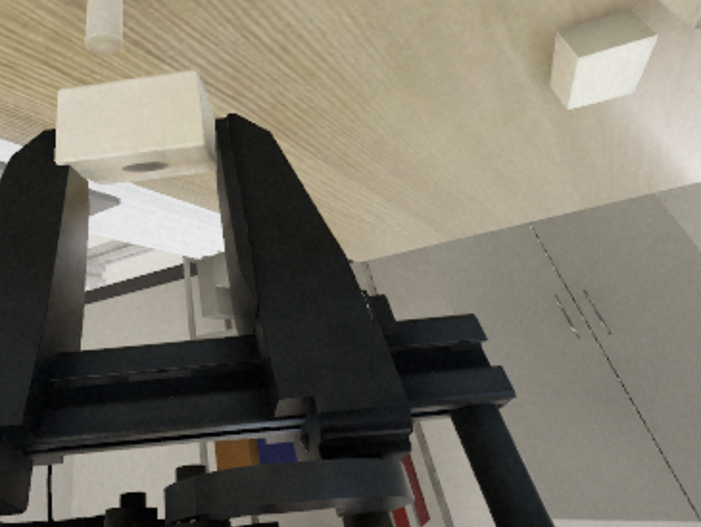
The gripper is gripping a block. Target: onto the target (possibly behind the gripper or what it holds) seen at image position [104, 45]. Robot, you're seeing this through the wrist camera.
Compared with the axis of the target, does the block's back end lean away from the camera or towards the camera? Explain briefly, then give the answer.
If it were straight, the block would be seen about 60° from end-on
It's seen about 72° from end-on
Its back end leans 72 - 60 = 12° away from the camera, so its leading end points towards the camera
So: Away
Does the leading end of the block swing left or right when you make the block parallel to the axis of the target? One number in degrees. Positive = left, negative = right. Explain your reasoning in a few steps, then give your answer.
Leading end at (141, 99)
10 mm back along its center line: (144, 143)
If it were straight, that would be at (143, 140)
The difference has a component of 0.9 px right
At about 4.56 px/mm, that's 0.9 / 4.56 = 0.2 mm
Its back end leans asin(0.2 / 10) = 1° that way, so its leading end points left
So: -1
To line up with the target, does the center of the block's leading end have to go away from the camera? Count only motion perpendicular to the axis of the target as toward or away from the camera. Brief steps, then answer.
Leading end at (141, 99), target at (104, 45)
Gap along the axis ≈ 13.4 mm
Pushed straight on, it lands at (139, 52)
Its miss has a component of 7.8 px away from the camera
Scale that way ≈ 2.38 px/mm
Offset = 7.8 / 2.38 = 3.3 mm
So: No
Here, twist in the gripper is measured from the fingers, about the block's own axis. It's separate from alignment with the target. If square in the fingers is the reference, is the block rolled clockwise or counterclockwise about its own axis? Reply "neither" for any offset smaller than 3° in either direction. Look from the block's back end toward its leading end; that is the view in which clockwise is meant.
Counterclockwise
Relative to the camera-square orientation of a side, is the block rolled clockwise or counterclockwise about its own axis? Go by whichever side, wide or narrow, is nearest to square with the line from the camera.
Counterclockwise
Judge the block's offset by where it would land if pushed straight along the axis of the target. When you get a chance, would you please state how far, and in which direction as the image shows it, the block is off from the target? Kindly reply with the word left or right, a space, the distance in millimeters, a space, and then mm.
right 8.8 mm
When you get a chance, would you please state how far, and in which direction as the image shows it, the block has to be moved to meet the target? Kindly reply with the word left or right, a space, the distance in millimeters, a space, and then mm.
left 8.8 mm
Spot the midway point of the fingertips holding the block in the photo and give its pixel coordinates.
(149, 150)
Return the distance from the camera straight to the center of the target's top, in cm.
11.3 cm
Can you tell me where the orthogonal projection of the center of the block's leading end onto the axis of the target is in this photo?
(103, 93)
